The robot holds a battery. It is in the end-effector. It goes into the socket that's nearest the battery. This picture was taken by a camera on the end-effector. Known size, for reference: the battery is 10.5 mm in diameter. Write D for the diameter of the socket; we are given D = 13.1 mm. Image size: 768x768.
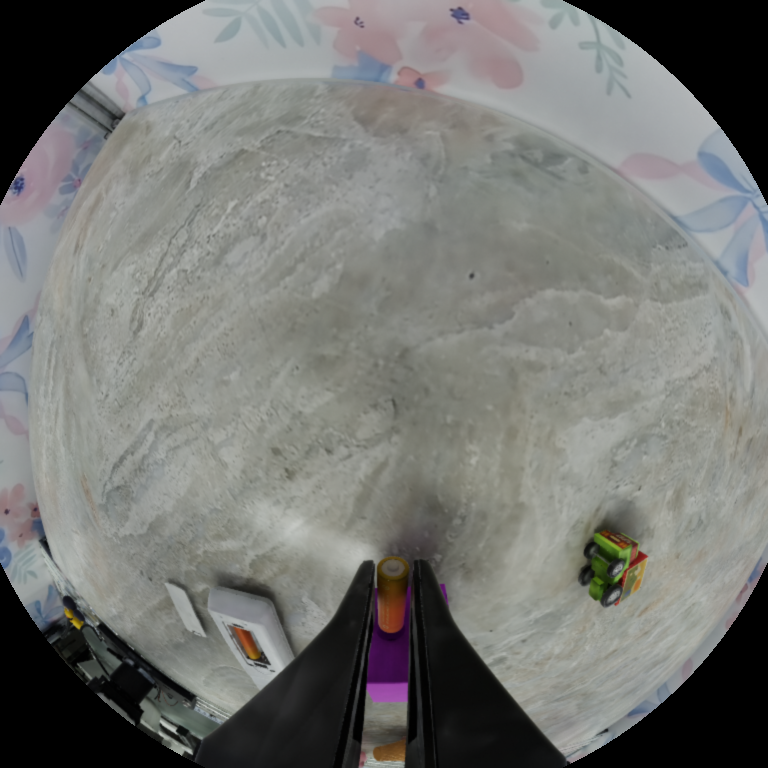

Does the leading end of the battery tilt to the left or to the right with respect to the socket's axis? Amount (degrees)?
Left, 3.6°
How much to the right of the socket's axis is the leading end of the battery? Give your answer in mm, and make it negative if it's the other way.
0.5
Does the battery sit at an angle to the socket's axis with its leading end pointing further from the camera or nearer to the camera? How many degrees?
Further, 1.4°
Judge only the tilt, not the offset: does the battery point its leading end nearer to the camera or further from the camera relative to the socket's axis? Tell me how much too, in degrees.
Further, 1.4°
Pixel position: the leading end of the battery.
(391, 623)
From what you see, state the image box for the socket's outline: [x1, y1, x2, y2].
[375, 617, 405, 640]
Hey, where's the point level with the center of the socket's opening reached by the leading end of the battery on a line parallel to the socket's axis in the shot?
(392, 632)
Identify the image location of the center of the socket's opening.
(390, 628)
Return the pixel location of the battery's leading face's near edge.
(392, 633)
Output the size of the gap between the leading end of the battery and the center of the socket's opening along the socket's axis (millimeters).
9.8 mm
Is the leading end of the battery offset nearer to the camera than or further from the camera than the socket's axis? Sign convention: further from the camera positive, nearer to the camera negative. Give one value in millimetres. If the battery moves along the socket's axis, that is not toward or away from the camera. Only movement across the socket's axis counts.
-2.1
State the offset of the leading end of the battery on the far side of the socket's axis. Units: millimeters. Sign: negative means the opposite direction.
-2.1
